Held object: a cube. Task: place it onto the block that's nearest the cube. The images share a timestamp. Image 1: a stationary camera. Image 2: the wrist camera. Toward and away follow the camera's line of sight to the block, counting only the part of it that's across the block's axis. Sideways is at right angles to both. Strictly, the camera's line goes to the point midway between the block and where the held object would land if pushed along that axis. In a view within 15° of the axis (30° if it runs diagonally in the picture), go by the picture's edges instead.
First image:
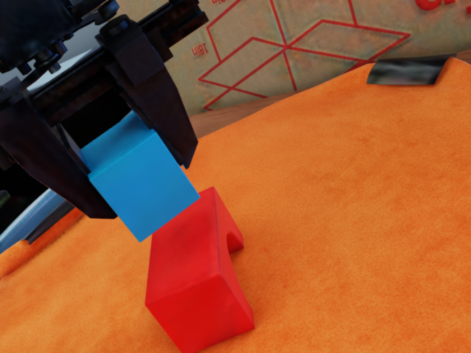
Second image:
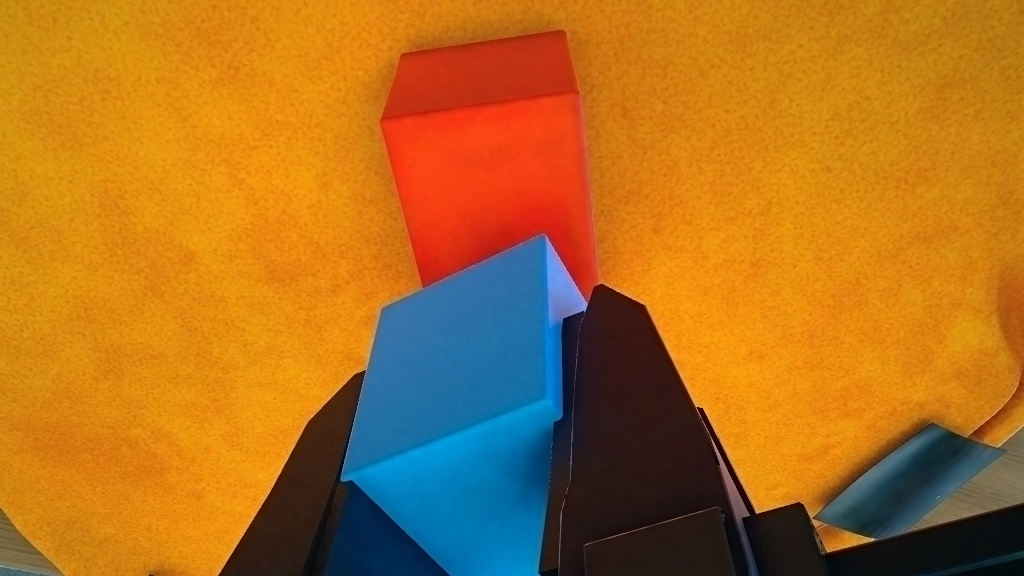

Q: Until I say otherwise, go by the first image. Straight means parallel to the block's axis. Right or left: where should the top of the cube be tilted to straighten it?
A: right

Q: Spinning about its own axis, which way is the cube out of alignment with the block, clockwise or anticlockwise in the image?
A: It's out anticlockwise.

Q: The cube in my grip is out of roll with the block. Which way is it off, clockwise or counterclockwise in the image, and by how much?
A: Counterclockwise, by 19.7°.
